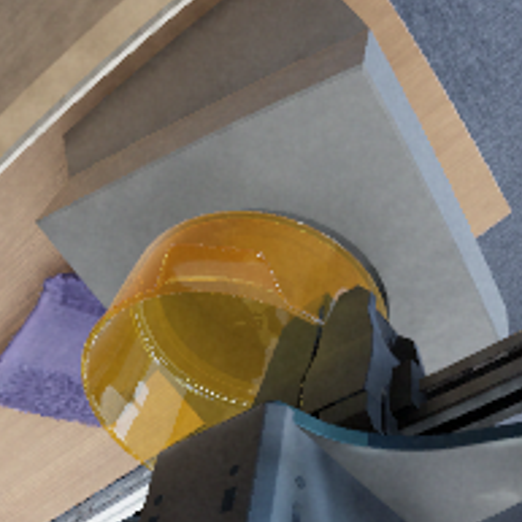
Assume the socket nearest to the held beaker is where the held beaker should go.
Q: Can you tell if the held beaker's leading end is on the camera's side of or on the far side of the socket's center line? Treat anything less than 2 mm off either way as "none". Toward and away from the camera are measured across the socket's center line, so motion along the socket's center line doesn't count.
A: camera's side
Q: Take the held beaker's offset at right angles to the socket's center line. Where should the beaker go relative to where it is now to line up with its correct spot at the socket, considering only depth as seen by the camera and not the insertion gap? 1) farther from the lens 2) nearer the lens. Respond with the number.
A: 1
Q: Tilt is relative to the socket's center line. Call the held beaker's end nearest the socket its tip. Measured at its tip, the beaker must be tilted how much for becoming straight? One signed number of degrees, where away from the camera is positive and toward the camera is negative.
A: -2°
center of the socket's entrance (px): (271, 308)
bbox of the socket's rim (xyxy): [159, 209, 388, 388]
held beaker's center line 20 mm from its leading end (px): (243, 364)
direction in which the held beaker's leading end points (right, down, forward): [0.21, -0.59, 0.78]
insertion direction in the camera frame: [0.21, -0.62, 0.76]
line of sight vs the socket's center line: 43°
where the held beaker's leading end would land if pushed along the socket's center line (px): (273, 266)
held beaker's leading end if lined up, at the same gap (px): (255, 362)
